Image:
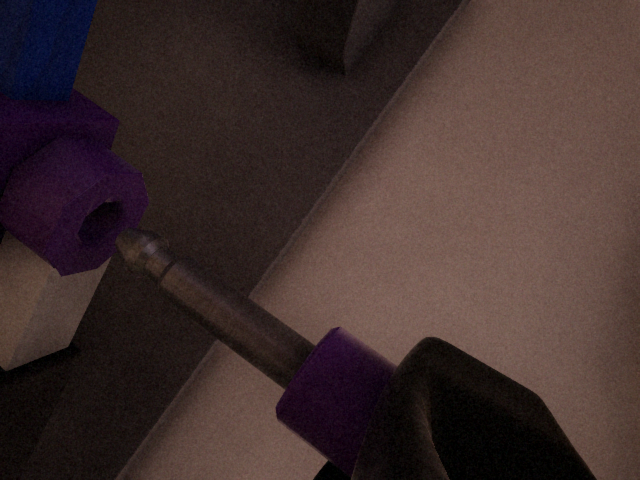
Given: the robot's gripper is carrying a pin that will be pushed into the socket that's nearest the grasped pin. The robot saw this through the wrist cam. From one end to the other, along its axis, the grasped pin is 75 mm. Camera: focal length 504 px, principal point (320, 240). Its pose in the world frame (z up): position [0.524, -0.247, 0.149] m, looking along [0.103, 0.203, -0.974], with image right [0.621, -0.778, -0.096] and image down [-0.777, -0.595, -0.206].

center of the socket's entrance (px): (101, 224)
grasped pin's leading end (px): (123, 237)
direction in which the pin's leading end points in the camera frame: [-0.82, -0.54, 0.20]
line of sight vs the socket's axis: 60 deg
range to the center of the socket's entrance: 10.0 cm
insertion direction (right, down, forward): [-0.82, -0.54, 0.18]
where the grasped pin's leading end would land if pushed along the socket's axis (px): (87, 211)
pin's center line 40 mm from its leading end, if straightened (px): (319, 378)
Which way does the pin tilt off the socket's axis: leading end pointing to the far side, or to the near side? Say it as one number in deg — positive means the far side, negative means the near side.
+2
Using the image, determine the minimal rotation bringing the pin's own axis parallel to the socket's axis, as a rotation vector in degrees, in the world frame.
[2, 0, 0]
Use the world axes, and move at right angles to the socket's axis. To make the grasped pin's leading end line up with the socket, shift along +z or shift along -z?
-z
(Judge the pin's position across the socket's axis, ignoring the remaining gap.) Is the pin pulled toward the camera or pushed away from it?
pulled
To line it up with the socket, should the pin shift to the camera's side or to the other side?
the other side
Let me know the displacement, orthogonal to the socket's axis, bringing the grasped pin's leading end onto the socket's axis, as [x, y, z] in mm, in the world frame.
[-1.1, 0.0, -6.2]
